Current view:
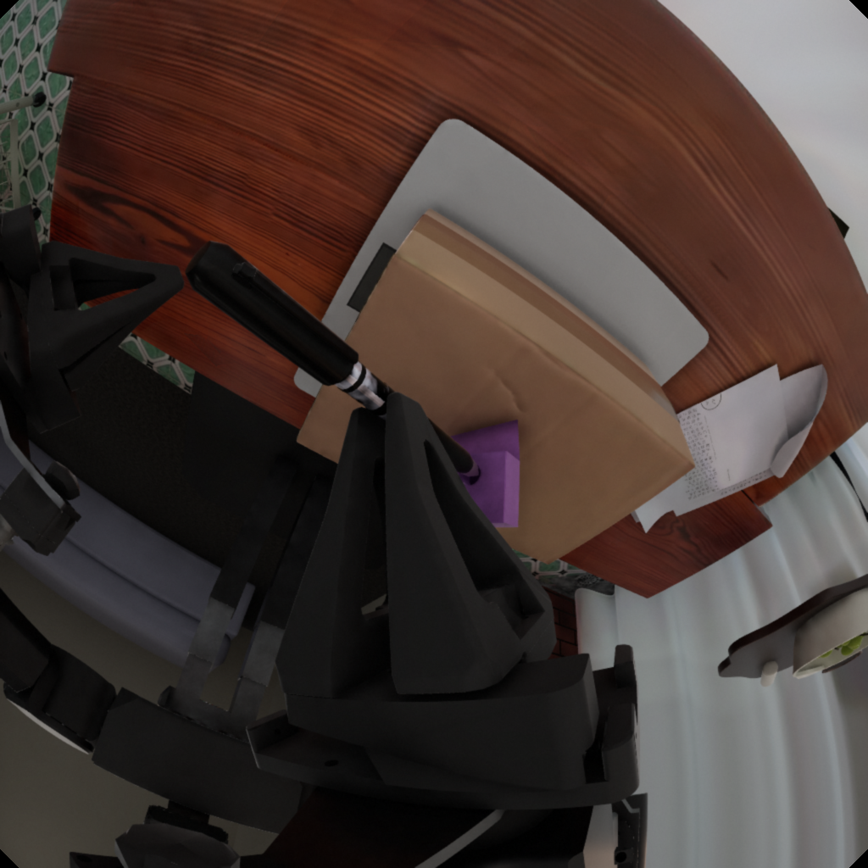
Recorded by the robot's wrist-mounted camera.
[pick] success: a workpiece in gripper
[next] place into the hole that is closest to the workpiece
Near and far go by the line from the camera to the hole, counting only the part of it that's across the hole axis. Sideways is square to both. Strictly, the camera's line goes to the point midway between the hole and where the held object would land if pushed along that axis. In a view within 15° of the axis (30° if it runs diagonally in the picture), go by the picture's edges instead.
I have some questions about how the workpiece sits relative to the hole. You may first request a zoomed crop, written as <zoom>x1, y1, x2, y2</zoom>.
<zoom>440, 420, 540, 520</zoom>
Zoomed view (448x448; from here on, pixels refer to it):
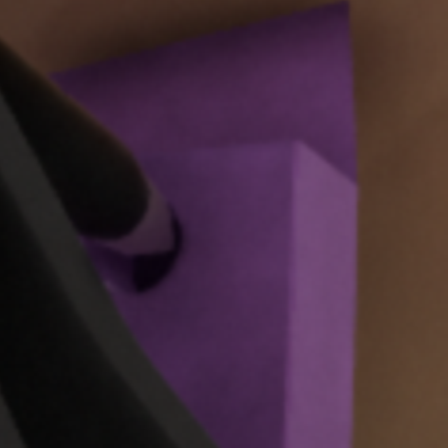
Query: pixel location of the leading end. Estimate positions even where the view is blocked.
[174, 249]
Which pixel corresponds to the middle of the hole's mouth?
[132, 242]
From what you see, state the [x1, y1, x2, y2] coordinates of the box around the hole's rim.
[84, 189, 181, 294]
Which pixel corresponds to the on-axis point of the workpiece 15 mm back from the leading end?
[110, 200]
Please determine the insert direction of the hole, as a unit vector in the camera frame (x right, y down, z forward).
[0.50, 0.31, 0.81]
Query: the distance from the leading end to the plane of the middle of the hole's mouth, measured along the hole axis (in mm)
0.2
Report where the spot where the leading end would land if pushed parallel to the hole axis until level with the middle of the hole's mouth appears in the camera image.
[175, 250]
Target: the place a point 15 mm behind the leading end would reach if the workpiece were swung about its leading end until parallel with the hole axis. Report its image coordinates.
[106, 212]
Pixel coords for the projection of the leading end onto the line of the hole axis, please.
[131, 241]
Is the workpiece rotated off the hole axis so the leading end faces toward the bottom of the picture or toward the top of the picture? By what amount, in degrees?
4° down
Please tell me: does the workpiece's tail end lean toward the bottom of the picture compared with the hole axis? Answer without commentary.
no
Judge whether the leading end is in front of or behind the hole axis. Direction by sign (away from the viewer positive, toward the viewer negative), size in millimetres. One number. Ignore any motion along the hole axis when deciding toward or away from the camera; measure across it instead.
-4.7
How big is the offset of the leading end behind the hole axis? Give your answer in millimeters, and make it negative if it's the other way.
-4.7
